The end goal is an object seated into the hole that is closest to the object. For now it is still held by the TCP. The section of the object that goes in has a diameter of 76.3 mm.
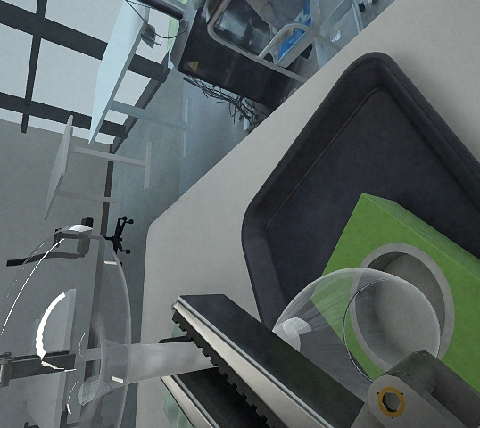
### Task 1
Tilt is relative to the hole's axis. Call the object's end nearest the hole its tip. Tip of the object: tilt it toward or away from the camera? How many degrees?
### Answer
Toward, 16°
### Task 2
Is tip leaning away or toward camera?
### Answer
away
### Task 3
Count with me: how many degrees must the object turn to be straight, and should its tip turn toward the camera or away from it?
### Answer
16 degrees, toward the camera.
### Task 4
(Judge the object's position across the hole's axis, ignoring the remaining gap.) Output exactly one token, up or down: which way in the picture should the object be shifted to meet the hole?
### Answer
up
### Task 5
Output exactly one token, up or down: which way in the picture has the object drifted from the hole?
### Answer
down
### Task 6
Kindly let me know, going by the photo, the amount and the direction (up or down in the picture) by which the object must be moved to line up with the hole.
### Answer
Up, 15.4 mm
